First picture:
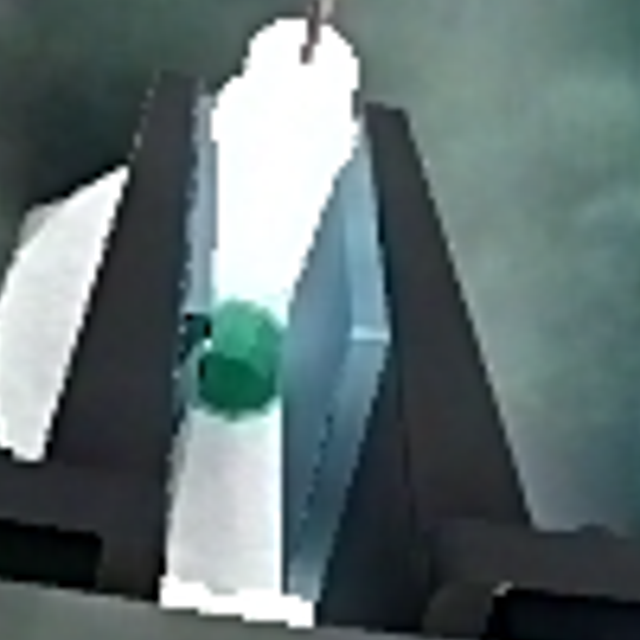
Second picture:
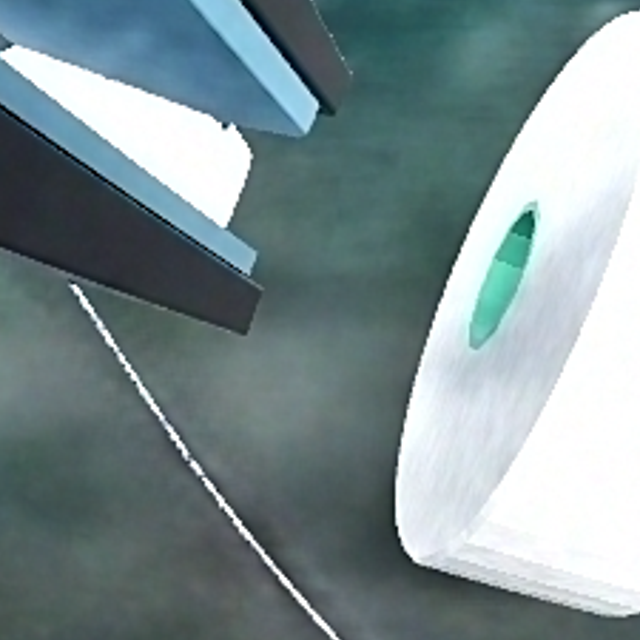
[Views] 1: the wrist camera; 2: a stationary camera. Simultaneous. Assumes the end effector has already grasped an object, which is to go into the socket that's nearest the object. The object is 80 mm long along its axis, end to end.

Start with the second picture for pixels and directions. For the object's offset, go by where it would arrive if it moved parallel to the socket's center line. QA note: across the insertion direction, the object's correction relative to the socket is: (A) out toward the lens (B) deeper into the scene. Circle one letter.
B

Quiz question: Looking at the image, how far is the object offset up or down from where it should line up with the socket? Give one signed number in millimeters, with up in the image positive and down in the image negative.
-2.6 mm

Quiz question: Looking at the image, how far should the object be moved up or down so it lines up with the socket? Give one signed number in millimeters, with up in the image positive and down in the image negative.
+2.6 mm

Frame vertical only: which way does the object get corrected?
Toward the top
